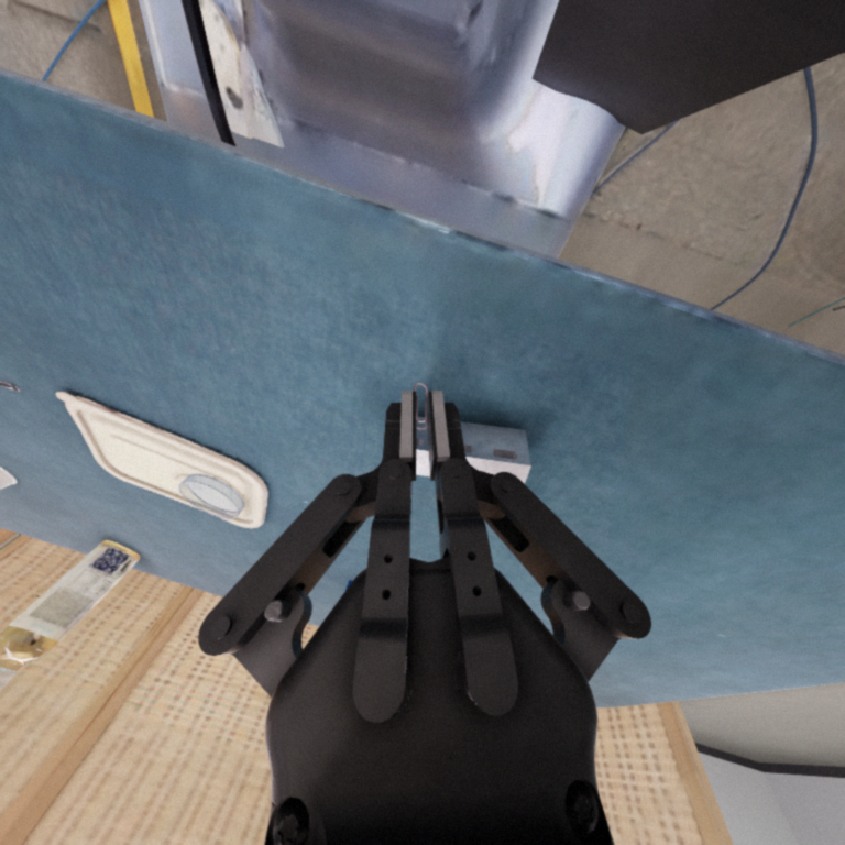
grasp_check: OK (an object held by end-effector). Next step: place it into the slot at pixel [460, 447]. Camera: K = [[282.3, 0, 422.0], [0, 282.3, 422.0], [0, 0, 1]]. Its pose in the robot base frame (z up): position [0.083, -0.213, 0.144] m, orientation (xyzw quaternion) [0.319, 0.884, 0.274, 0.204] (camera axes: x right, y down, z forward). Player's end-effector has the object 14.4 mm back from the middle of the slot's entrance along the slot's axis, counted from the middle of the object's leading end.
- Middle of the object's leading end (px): [420, 429]
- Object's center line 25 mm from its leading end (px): [421, 389]
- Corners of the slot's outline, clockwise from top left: [449, 442], [472, 445], [472, 453], [448, 450]
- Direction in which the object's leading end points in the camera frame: [-0.01, 0.81, 0.59]
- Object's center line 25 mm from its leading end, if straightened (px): [421, 390]
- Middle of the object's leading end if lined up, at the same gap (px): [463, 428]
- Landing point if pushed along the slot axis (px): [420, 448]
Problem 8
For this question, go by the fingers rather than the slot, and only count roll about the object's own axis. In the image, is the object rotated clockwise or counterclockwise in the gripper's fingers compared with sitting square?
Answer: clockwise
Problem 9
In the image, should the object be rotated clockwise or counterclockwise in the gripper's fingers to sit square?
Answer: counterclockwise
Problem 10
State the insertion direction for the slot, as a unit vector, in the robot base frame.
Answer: [0.70, 0.72, 0.00]
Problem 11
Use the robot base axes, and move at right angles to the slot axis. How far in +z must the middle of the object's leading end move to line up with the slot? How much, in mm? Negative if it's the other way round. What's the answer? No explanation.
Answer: -5.4
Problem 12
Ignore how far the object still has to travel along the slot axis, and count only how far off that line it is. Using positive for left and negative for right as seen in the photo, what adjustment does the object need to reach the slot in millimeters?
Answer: -22.9 mm
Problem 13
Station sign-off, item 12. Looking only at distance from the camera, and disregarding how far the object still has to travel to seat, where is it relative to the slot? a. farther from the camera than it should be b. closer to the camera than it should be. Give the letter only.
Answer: b
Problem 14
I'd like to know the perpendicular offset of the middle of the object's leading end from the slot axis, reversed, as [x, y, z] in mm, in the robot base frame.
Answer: [-16.1, 15.7, -5.4]
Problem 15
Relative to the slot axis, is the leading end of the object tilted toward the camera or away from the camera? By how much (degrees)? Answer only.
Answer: Toward, 3°
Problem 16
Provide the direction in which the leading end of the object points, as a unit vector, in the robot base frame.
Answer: [0.69, 0.72, 0.05]
